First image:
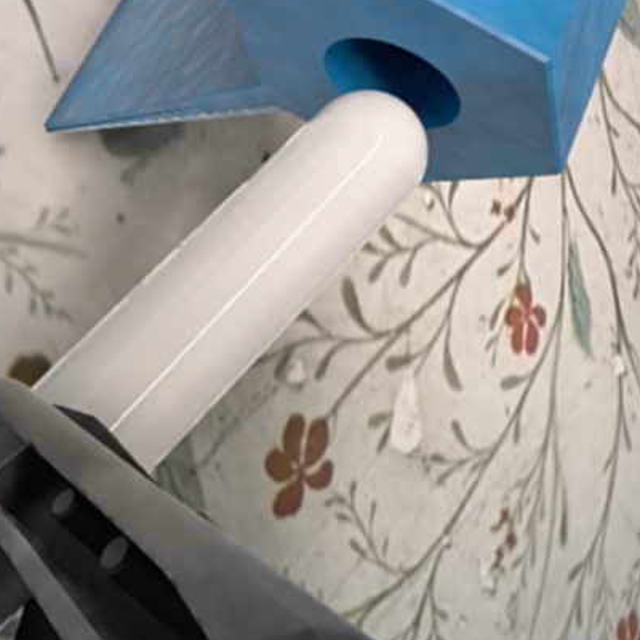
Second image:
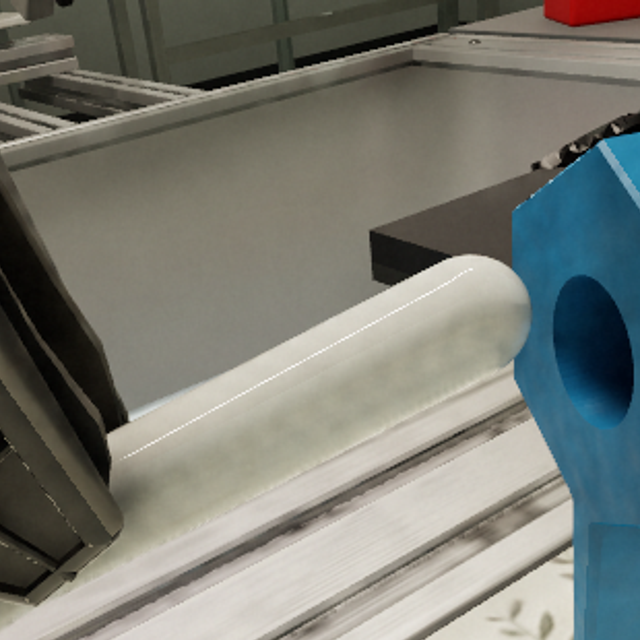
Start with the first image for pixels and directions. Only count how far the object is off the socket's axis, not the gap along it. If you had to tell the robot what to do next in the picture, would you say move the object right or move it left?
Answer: I'd say move it left.
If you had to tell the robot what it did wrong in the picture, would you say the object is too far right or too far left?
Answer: I'd say it's too far right.
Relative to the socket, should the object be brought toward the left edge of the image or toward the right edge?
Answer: It should be brought toward the left edge.
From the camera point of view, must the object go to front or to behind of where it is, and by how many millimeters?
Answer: To behind, 8 mm
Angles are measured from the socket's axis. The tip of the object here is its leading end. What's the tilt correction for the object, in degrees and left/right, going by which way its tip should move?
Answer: 19° left
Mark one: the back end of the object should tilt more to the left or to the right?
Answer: right
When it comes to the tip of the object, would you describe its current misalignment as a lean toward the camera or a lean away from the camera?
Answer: Toward
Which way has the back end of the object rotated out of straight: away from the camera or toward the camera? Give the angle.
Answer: Away from the camera, 12°
